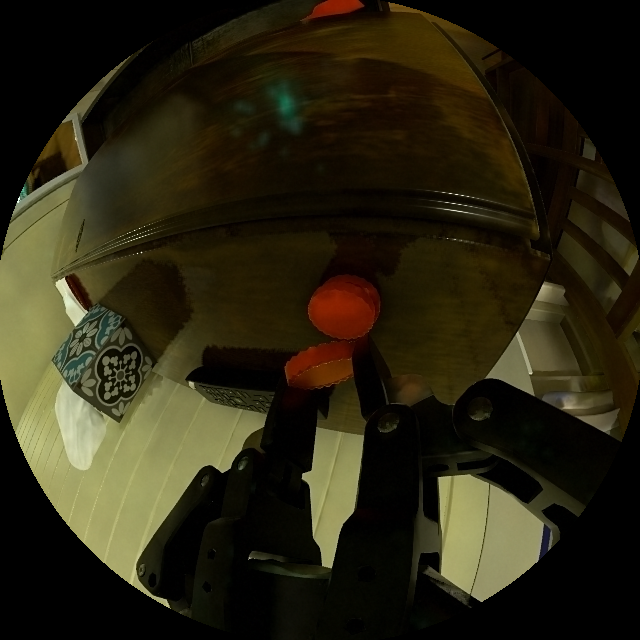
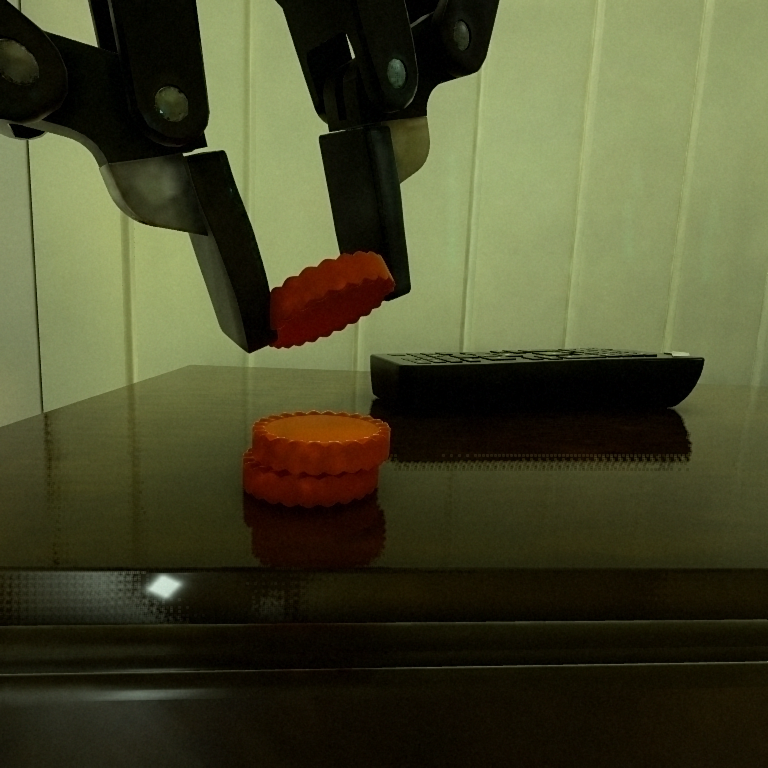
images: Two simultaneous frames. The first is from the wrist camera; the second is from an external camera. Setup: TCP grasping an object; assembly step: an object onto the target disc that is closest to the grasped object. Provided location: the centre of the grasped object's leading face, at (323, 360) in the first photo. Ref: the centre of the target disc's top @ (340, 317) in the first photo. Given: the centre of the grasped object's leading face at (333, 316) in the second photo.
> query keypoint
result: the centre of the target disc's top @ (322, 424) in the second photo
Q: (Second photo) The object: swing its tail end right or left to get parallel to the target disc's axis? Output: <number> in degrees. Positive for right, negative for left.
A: 27

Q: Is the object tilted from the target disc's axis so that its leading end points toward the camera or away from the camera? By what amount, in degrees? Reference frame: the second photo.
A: toward, 18°

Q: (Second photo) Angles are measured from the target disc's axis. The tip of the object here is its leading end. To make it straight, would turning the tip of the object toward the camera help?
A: No

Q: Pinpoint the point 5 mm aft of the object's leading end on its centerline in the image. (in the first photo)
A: (326, 371)

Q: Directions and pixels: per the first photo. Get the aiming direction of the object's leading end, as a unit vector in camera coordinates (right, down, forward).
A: [-0.26, -0.81, 0.52]

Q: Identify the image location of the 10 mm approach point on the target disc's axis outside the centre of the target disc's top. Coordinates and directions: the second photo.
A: (323, 382)

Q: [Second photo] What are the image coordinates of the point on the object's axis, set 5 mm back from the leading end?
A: (323, 297)

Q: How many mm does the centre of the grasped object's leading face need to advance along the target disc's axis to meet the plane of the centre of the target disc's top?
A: 25.0 mm

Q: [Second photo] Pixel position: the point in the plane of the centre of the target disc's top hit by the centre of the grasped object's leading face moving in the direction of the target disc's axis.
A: (330, 424)

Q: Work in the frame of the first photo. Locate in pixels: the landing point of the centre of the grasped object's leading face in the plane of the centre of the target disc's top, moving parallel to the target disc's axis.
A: (336, 317)

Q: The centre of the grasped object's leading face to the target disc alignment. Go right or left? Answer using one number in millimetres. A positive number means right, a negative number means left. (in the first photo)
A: 1.6

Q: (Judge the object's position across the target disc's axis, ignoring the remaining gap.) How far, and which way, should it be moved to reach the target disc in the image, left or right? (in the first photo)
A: 1.6 mm right

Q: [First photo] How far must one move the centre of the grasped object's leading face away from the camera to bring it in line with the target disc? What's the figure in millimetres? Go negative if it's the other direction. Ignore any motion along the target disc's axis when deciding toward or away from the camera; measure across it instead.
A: -0.7
